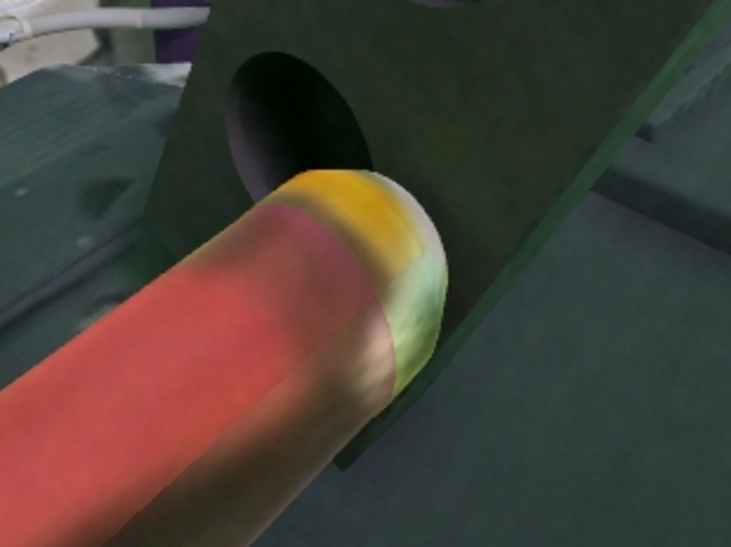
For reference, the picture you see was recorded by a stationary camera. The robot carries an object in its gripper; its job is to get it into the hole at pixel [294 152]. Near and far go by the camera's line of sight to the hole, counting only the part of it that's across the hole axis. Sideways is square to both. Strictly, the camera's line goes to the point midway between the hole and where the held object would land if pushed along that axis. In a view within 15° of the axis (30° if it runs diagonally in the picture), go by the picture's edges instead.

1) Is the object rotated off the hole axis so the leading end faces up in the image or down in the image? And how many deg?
1 degree up

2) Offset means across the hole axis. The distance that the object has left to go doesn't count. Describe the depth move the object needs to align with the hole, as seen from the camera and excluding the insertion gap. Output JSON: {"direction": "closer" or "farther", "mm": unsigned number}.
{"direction": "farther", "mm": 7.9}

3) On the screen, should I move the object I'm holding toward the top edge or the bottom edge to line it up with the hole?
top

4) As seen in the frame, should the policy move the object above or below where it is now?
Above

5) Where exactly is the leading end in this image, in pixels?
(385,242)

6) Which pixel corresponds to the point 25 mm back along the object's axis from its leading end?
(257,347)

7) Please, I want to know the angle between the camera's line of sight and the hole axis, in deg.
54

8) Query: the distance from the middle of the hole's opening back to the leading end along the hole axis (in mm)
1.0

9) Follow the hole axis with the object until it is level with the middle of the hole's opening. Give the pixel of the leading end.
(390,238)

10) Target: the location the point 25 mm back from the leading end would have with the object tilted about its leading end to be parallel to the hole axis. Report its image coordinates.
(255,344)

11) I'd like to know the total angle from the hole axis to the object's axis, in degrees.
1
